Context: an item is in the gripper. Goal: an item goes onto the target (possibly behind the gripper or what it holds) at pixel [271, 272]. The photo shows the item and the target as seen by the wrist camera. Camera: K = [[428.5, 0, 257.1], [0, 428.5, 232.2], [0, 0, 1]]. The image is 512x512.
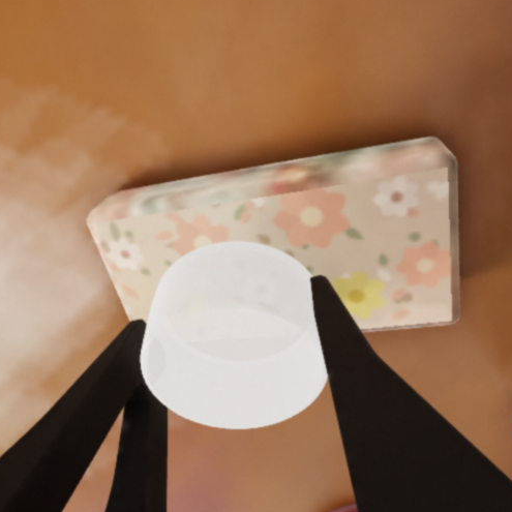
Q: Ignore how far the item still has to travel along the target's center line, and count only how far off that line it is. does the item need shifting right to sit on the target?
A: yes

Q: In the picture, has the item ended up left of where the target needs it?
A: Yes

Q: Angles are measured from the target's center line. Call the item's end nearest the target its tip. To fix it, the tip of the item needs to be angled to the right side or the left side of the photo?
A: It needs to be angled to the right side.

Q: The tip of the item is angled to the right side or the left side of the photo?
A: It is angled to the left side.

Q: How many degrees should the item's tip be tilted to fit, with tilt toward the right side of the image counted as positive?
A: 8°

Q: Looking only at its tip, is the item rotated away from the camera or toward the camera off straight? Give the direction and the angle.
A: Toward the camera, 3°
